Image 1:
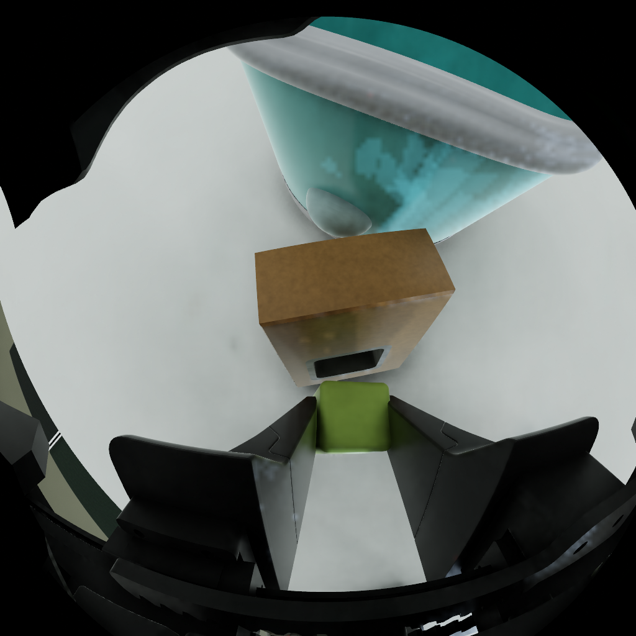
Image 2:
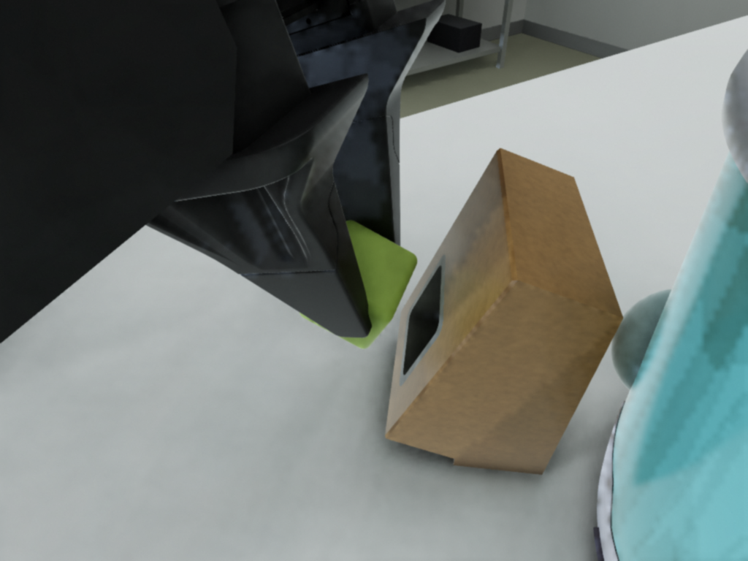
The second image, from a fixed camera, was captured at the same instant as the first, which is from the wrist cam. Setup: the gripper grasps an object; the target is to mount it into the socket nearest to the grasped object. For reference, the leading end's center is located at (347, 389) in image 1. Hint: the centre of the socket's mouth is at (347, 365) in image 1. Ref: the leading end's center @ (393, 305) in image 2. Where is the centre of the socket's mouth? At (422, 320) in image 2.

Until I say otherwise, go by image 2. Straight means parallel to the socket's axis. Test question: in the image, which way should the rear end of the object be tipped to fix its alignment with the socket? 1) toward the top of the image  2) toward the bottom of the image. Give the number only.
2
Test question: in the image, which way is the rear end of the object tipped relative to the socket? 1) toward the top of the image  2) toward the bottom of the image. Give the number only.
1
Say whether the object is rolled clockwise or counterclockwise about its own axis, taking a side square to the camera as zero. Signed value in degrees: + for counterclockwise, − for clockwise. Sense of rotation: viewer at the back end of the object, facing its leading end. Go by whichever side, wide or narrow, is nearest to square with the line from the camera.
+32
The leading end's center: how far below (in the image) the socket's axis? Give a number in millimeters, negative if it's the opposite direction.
-1.4
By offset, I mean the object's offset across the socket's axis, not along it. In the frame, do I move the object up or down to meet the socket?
down
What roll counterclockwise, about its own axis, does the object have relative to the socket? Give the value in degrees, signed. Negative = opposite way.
-13
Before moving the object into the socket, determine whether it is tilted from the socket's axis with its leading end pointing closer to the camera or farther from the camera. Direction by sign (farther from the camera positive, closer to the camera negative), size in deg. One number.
-4
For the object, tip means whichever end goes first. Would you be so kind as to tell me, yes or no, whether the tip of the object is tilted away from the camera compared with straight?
No
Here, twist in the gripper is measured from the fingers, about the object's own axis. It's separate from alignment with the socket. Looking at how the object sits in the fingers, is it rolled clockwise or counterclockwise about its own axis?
Clockwise
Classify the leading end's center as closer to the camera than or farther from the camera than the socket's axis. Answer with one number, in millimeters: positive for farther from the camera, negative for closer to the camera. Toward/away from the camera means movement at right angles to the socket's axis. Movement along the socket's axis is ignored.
+1.5
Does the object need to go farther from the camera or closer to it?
Closer to the camera, by 1.5 mm.
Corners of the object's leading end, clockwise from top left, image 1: (321, 378), (389, 381), (367, 397), (311, 394)
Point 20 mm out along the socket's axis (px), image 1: (357, 411)
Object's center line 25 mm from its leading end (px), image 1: (348, 450)
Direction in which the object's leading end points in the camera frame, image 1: [0.01, -0.87, 0.49]
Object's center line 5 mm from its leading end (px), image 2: (379, 298)
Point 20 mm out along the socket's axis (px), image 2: (362, 300)
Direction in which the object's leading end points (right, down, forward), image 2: [0.88, 0.48, 0.04]
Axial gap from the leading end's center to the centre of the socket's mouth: 10.0 mm
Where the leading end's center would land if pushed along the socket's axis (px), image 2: (422, 315)
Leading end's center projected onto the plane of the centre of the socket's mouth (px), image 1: (343, 366)
